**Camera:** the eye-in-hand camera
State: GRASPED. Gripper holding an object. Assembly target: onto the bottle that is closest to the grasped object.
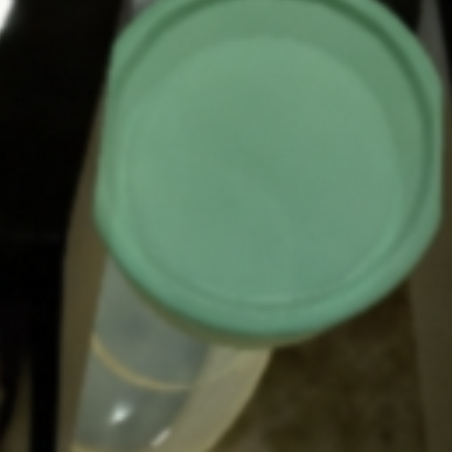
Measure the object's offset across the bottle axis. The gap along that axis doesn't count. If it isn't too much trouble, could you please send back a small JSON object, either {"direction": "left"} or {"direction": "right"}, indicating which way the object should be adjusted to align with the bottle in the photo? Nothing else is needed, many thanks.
{"direction": "left"}
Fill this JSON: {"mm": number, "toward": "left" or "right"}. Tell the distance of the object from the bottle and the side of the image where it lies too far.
{"mm": 3.1, "toward": "right"}
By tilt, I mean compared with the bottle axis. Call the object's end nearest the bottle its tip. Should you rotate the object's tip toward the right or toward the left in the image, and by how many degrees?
Toward the left, 6.4°
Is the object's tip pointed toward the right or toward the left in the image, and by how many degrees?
Toward the right, 6.4°
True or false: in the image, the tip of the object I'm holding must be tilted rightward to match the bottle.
False
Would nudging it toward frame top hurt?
Yes
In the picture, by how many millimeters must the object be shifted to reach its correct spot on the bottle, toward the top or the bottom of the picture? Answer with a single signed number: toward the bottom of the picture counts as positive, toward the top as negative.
+4.7 mm
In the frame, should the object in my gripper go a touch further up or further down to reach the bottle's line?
down
